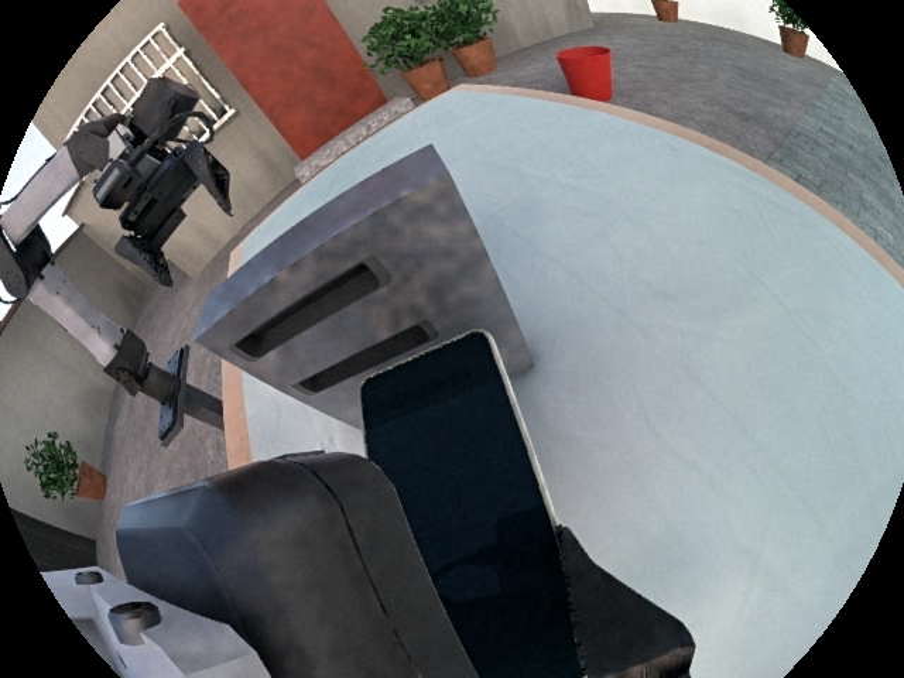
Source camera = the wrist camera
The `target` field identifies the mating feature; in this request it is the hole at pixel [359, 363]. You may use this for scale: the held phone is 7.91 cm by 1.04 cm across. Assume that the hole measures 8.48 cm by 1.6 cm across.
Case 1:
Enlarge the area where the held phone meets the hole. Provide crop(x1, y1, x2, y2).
crop(180, 128, 730, 678)
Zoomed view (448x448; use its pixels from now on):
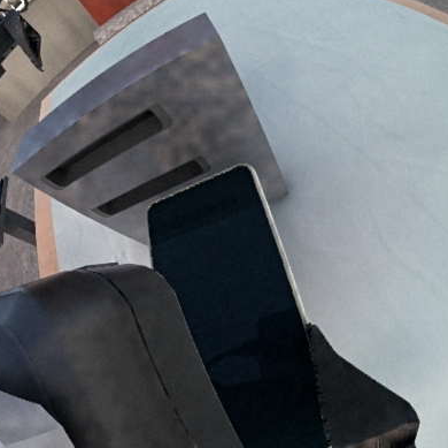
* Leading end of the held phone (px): (196, 186)
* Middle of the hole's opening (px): (146, 191)
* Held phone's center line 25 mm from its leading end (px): (203, 219)
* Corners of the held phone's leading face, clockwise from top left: (148, 202), (243, 160), (247, 168), (156, 208)
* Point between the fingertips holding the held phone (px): (236, 353)
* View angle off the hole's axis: 55°
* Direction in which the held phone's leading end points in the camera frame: [-0.22, -0.78, 0.59]
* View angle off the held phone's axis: 56°
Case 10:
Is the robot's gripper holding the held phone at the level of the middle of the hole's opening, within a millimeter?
No
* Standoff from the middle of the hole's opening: 7.4 mm
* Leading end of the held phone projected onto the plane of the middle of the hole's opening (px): (194, 177)
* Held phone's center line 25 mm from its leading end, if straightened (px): (203, 219)
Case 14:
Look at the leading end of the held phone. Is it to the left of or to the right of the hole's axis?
Right
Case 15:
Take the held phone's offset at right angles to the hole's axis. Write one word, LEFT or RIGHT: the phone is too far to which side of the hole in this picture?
RIGHT
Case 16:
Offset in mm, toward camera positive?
8.1 mm
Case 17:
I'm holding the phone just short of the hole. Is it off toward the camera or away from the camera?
It's off toward the camera.
